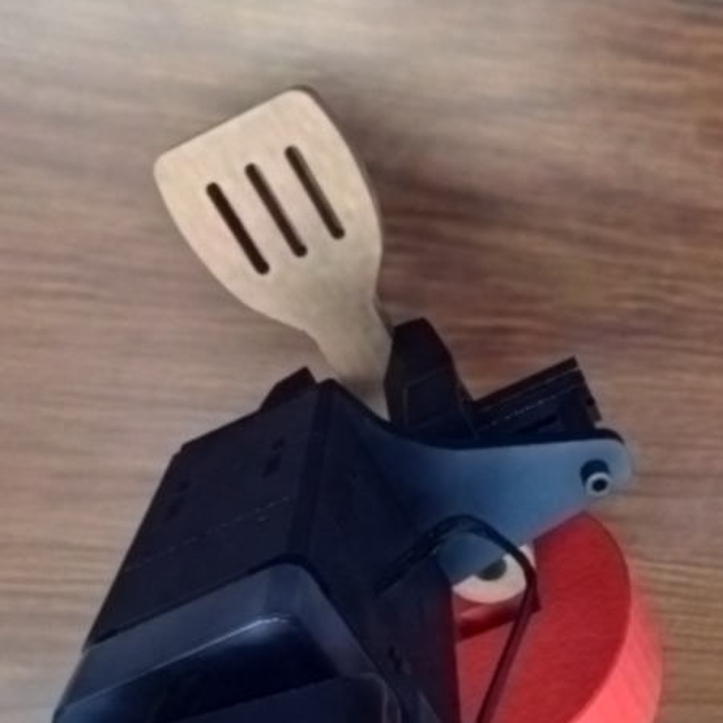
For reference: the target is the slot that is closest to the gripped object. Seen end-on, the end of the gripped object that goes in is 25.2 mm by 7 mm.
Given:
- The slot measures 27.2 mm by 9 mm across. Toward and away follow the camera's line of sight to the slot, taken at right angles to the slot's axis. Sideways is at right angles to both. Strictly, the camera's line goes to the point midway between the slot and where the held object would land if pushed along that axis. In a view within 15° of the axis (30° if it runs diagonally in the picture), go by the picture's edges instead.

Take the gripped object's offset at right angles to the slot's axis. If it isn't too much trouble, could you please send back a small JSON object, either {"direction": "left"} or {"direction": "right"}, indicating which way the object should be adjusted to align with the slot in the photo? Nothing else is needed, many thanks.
{"direction": "left"}

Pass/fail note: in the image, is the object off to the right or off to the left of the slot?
Off to the right

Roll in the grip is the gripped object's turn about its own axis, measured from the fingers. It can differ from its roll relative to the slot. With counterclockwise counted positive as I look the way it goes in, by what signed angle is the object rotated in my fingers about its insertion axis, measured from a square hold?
-2.5°

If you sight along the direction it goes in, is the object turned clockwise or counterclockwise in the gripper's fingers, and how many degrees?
Clockwise, 2.5 degrees
